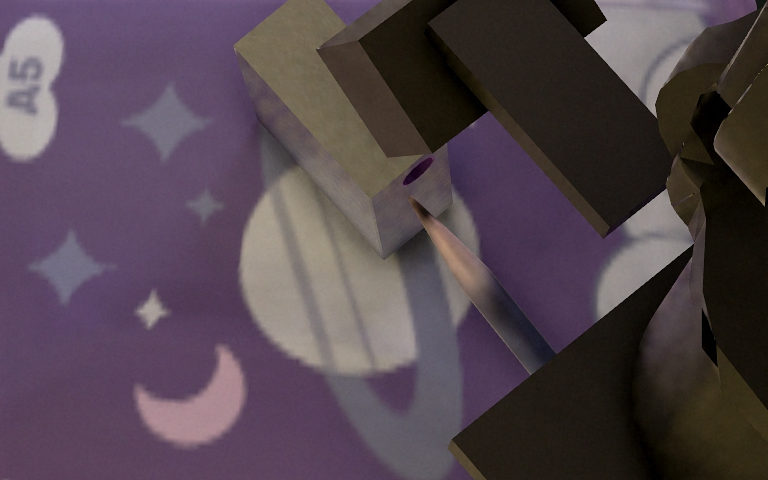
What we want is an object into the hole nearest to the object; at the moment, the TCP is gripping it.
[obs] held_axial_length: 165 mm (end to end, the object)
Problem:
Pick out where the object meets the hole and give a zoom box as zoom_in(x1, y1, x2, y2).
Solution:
zoom_in(340, 150, 510, 320)
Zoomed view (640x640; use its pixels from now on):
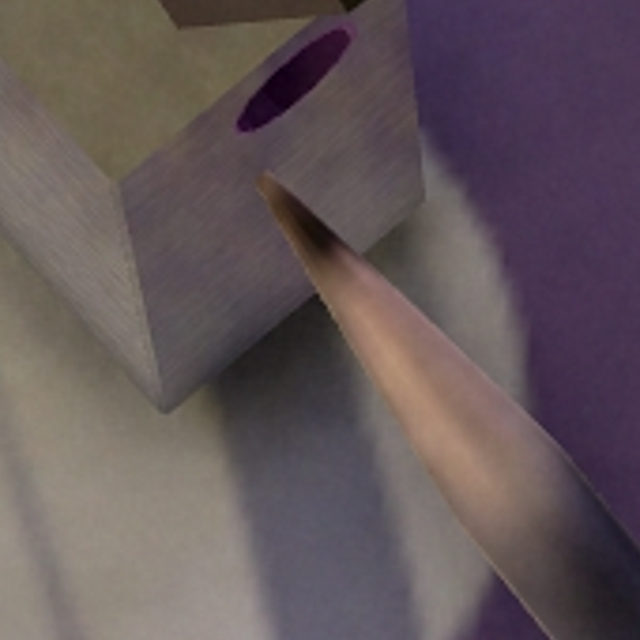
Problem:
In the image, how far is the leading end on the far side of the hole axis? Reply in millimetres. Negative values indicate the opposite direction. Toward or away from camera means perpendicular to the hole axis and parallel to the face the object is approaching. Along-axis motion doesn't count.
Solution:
-1.8
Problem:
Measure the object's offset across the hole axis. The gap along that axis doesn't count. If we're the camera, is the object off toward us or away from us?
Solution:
toward us
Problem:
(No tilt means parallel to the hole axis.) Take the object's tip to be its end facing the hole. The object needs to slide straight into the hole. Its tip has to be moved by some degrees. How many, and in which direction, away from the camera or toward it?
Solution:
11 degrees, away from the camera.
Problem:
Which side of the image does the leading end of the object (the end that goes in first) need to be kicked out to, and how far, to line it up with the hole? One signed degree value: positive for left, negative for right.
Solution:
3°
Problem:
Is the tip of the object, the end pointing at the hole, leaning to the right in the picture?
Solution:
Yes
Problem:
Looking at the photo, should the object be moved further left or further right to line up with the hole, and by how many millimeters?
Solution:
Further right, 5.0 mm
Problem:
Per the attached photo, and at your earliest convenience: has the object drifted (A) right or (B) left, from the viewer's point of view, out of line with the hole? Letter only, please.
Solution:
B
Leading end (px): (260, 175)
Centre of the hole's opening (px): (294, 79)
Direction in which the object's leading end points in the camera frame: [-0.63, -0.78, 0.05]
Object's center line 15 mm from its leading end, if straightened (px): (436, 370)
